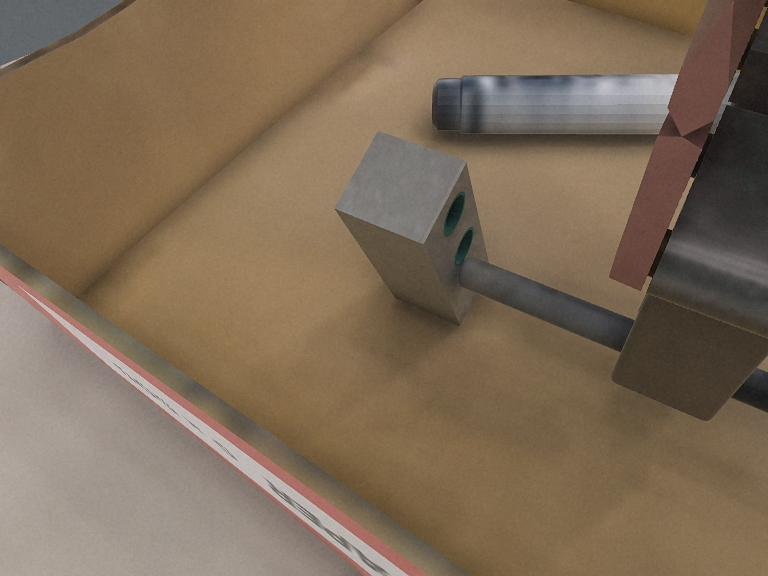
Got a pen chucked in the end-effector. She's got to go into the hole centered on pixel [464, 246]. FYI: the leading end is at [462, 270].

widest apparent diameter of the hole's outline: 37 px
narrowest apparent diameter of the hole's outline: 10 px
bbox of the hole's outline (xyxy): [456, 229, 472, 263]
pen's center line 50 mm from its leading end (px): [674, 355]
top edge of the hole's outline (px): [471, 229]
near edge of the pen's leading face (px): [458, 268]
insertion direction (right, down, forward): [-0.86, -0.38, 0.35]
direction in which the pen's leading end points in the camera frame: [-0.86, -0.37, 0.34]
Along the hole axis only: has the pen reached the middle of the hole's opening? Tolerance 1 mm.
yes
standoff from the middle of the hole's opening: 0.5 mm
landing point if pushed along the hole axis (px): [460, 269]
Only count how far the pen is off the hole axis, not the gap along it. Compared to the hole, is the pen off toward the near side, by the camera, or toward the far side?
Toward the far side, 4.5 mm.
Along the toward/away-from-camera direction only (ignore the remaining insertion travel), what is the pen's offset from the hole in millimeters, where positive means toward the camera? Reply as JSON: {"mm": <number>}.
{"mm": -4.5}
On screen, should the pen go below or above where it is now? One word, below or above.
above
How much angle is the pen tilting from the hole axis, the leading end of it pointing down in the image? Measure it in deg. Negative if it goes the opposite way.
0
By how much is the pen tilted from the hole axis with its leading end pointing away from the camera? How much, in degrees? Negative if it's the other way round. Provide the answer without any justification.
-1
